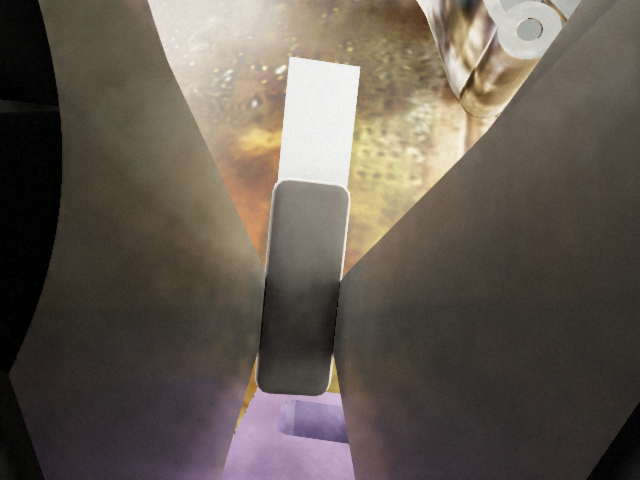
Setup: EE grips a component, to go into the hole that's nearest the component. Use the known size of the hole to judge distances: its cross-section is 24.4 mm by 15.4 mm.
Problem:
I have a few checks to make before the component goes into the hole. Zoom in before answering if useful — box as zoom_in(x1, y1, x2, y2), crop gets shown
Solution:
zoom_in(150, 100, 530, 480)
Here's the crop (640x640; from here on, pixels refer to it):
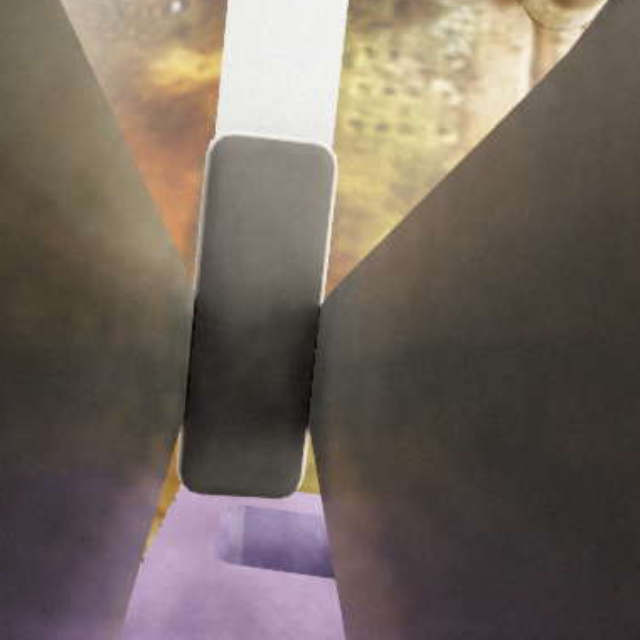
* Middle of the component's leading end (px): (238, 486)
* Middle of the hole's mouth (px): (289, 539)
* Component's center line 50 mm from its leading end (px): (270, 175)
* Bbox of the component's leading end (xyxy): [181, 469, 295, 505]
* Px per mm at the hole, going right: 6.1
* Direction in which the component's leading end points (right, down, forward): [-0.10, 0.99, 0.06]
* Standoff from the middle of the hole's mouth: 8 mm
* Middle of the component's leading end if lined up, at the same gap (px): (294, 490)
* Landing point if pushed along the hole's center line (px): (234, 535)
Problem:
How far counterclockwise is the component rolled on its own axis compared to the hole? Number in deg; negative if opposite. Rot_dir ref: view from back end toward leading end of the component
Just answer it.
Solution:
10
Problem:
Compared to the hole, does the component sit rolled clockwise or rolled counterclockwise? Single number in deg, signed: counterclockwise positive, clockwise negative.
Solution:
10
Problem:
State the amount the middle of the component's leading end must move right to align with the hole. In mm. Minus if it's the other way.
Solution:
9
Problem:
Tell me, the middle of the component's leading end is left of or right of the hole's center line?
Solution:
Left
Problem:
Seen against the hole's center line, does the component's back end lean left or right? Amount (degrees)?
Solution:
Right, 1°
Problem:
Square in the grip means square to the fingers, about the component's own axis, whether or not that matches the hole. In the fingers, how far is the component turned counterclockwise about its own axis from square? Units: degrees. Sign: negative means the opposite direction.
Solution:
1
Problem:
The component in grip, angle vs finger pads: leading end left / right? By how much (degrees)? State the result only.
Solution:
0°
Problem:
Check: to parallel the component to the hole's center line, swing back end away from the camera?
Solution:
No
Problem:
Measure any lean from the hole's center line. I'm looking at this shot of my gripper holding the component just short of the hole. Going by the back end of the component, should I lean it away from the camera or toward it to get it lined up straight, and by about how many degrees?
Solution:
Toward the camera, 3°
